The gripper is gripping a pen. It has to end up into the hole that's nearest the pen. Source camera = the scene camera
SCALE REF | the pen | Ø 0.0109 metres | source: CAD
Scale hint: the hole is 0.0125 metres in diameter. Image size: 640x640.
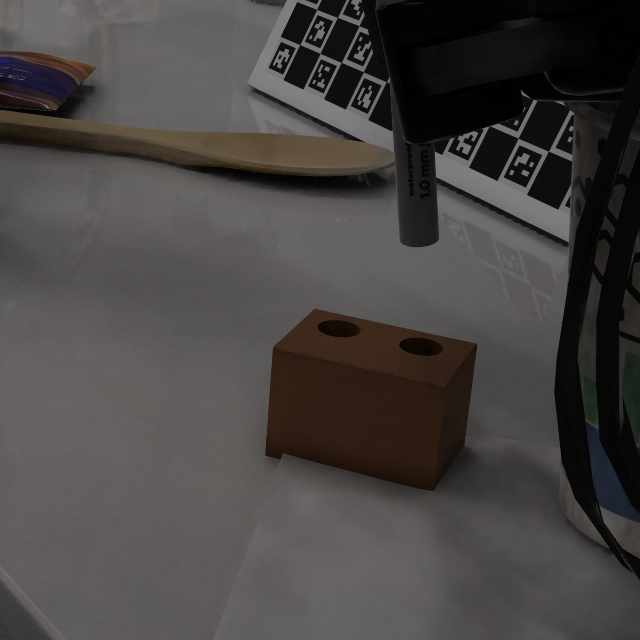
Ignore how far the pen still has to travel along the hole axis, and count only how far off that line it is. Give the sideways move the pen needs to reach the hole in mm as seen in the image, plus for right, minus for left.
+3.9 mm

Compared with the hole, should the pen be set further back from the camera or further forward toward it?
Further forward

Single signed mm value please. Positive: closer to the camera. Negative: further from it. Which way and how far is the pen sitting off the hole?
-1.8

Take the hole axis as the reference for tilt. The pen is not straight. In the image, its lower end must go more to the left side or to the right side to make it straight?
left

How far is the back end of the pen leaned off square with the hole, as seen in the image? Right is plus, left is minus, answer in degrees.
-8.6°

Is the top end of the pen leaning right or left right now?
Left

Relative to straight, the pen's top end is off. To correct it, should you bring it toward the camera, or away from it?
away

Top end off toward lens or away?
toward

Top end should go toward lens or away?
away
